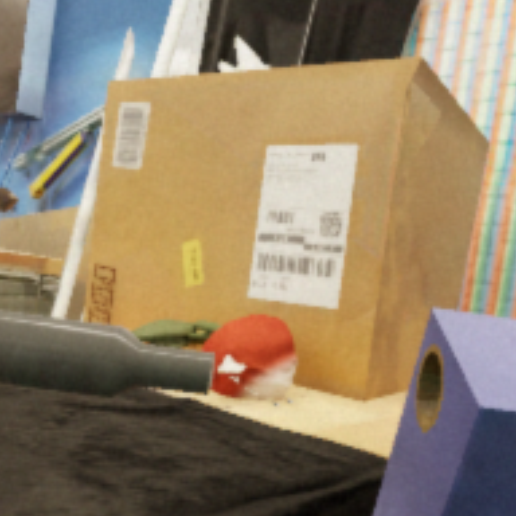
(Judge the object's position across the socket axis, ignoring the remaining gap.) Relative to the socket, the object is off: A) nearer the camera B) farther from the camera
A
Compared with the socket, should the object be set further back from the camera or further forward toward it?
Further back
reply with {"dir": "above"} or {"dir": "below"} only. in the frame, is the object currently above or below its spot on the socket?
{"dir": "below"}
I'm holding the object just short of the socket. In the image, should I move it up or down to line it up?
up
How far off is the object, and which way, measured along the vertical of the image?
2.1 mm toward the bottom
